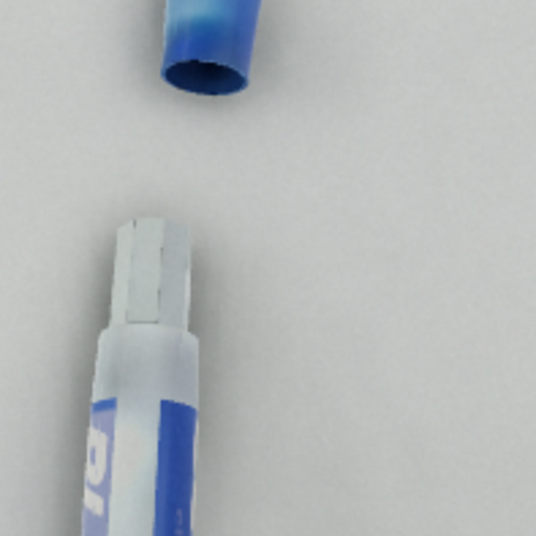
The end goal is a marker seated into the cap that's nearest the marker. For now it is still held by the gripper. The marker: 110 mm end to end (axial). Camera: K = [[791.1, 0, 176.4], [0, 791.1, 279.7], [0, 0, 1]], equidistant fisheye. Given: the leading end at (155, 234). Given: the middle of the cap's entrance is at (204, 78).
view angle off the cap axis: 67 degrees

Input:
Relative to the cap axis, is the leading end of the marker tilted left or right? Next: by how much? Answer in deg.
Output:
left, 3 degrees
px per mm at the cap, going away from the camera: 2.2
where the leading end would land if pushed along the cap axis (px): (175, 81)
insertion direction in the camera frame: [0.12, -0.98, 0.15]

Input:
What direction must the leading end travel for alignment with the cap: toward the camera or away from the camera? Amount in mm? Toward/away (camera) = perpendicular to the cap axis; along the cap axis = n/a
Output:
toward, 3 mm
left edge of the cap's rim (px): (164, 73)
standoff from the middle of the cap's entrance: 28 mm
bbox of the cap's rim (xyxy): [164, 61, 244, 94]

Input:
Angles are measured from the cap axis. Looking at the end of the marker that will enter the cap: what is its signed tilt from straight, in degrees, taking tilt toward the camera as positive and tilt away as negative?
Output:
-14°
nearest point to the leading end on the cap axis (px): (185, 234)
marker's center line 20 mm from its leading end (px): (148, 346)
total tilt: 14 degrees
